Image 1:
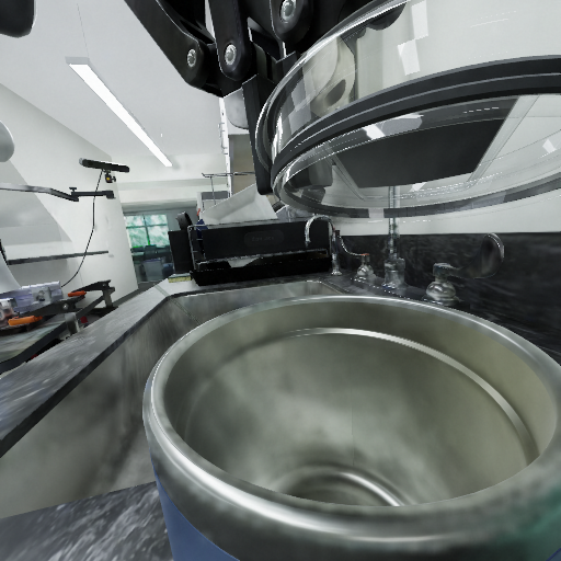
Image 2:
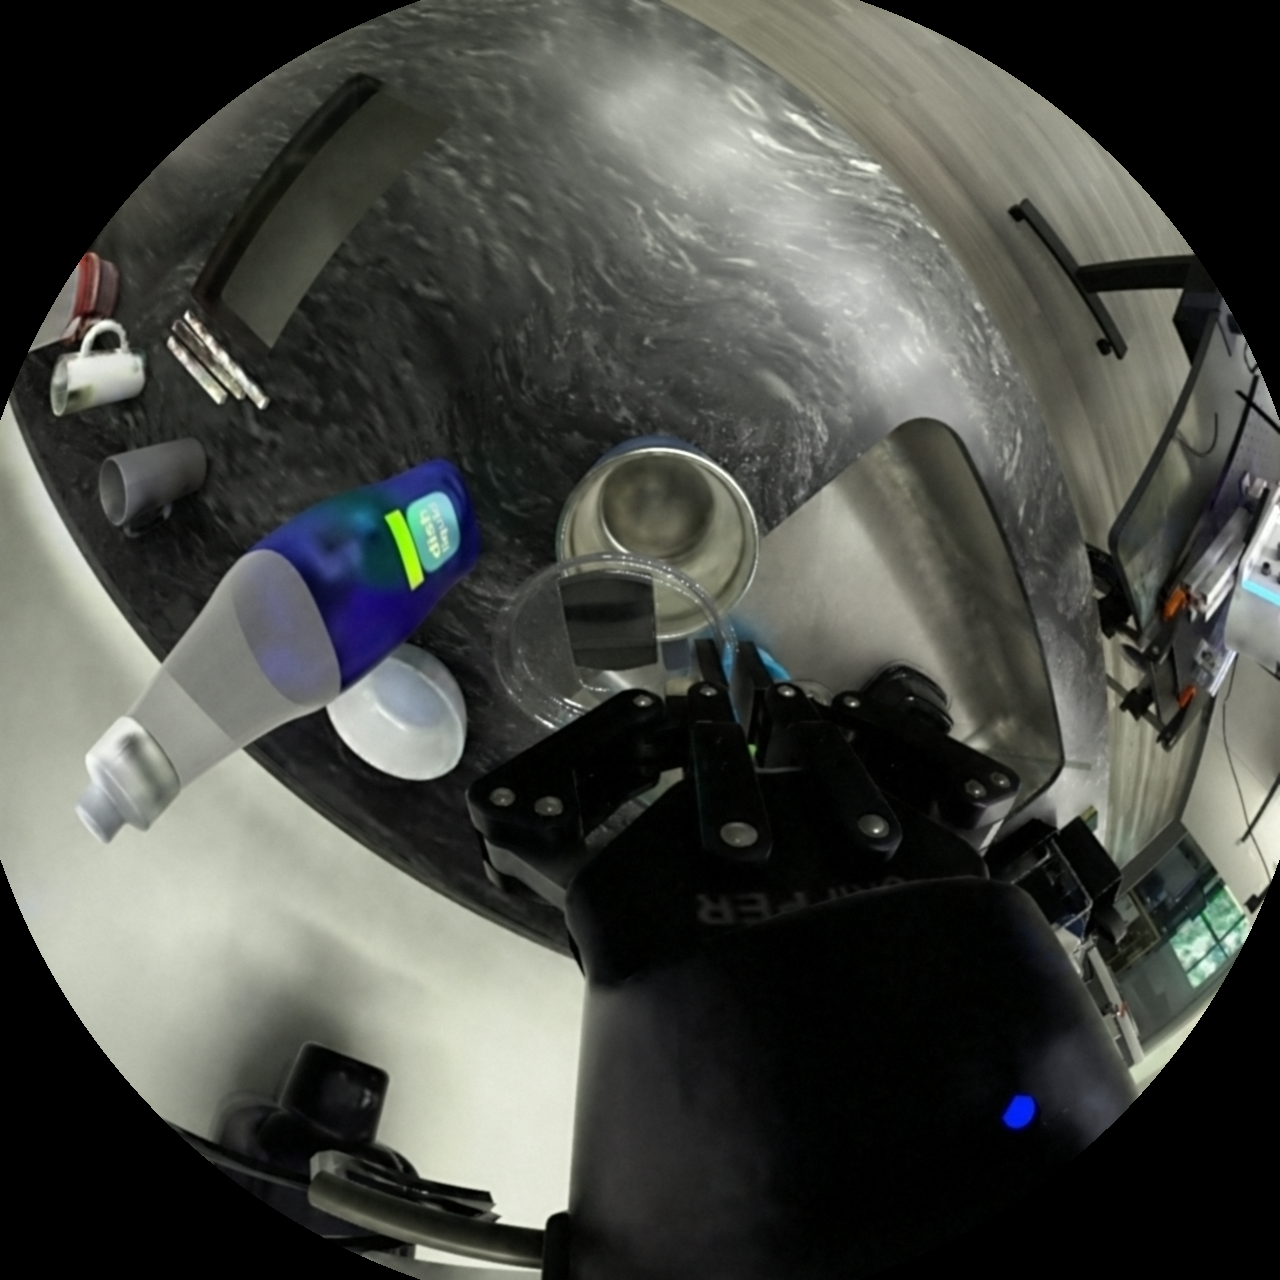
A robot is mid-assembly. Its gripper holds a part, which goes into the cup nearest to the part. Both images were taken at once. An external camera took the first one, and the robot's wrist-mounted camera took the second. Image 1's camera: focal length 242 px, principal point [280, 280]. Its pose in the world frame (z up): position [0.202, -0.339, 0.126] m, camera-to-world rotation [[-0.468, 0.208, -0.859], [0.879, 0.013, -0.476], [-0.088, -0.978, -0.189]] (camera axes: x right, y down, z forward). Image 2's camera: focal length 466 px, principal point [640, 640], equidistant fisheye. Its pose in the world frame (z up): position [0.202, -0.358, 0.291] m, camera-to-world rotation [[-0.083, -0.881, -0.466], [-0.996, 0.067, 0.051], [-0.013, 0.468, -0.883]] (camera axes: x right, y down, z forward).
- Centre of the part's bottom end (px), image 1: [409, 198]
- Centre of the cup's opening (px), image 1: [327, 335]
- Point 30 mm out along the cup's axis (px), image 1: [321, 222]
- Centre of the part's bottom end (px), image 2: [616, 642]
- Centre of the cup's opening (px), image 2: [658, 550]
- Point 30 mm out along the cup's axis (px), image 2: [660, 574]
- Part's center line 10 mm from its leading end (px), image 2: [614, 658]
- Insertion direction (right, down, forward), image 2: [0.01, -0.47, 0.88]
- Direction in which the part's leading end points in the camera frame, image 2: [0.03, -0.62, 0.79]
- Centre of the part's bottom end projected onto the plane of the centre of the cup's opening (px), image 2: [620, 605]
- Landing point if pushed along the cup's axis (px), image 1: [407, 311]
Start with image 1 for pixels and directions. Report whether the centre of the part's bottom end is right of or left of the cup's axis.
Right
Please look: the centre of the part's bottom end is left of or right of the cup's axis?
Right
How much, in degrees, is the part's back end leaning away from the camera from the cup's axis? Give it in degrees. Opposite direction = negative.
10
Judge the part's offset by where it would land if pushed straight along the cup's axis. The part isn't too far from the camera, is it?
Yes, it is.
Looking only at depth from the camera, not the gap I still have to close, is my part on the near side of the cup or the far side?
It's on the far side.
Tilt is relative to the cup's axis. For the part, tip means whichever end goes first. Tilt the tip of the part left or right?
Right
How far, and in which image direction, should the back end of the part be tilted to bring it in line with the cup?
3° to the left
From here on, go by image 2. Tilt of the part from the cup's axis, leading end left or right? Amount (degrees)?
0°
